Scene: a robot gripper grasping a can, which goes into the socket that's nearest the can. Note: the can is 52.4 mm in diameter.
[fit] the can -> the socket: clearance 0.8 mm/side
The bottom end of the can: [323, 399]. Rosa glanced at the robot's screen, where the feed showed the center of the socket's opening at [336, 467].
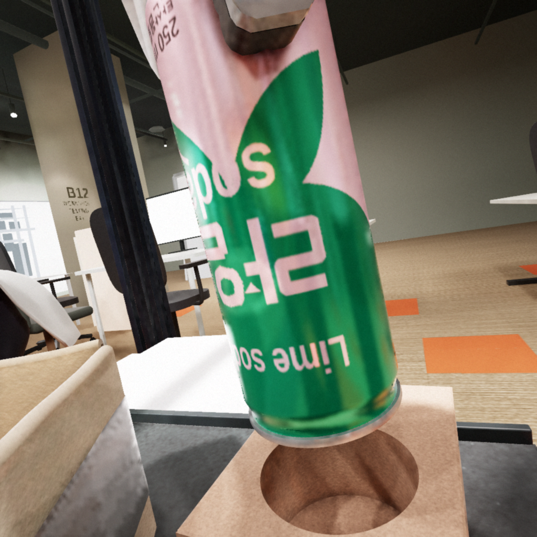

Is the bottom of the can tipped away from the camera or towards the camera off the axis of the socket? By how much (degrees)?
Away, 1°

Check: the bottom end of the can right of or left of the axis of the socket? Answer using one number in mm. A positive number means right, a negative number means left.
-0.5
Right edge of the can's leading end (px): [399, 385]
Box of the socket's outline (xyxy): [260, 423, 419, 534]
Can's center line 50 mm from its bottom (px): [290, 258]
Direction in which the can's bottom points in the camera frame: [0.23, 0.97, 0.12]
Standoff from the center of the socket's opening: 25.4 mm
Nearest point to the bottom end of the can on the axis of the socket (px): [325, 399]
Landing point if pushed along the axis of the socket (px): [334, 466]
